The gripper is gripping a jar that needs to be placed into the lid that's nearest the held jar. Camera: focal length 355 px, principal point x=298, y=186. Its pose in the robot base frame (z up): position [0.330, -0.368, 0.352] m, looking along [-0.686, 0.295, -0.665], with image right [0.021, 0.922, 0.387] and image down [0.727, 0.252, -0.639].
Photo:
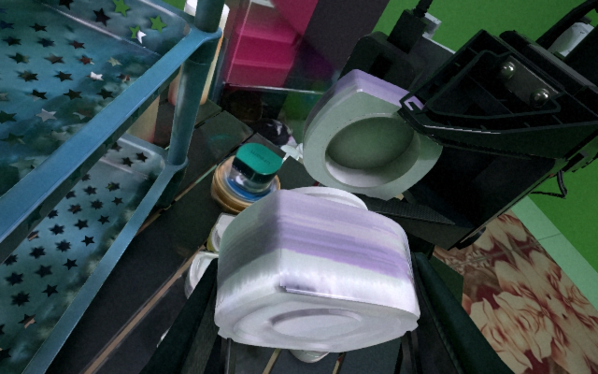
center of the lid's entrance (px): x=372, y=155
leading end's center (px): x=311, y=219
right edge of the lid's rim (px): x=421, y=148
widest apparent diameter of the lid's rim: 97 px
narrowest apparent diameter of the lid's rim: 68 px
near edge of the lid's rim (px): x=370, y=117
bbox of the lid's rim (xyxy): [325, 117, 420, 187]
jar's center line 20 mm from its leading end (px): x=314, y=280
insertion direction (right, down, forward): [-0.01, -0.74, 0.67]
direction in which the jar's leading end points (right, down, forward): [-0.02, -0.81, 0.59]
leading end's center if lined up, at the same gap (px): x=388, y=231
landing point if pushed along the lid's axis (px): x=308, y=143
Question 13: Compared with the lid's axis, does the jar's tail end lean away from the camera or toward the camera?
away
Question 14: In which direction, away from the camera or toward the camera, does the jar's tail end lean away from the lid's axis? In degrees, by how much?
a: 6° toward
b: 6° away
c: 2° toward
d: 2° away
b
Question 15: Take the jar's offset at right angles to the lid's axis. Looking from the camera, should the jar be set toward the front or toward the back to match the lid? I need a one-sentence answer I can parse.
It should be set toward the back.
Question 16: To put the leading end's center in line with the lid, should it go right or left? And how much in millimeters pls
right, 24 mm
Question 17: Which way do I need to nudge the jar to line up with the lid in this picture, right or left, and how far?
Right, 24 mm
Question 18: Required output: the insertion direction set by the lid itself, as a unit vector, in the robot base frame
[-1.00, 0.00, 0.03]
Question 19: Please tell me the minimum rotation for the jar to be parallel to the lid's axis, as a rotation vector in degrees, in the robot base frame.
[0, -5, -3]
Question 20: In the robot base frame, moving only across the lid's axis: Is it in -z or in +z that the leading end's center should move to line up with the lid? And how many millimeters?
+z, 4 mm
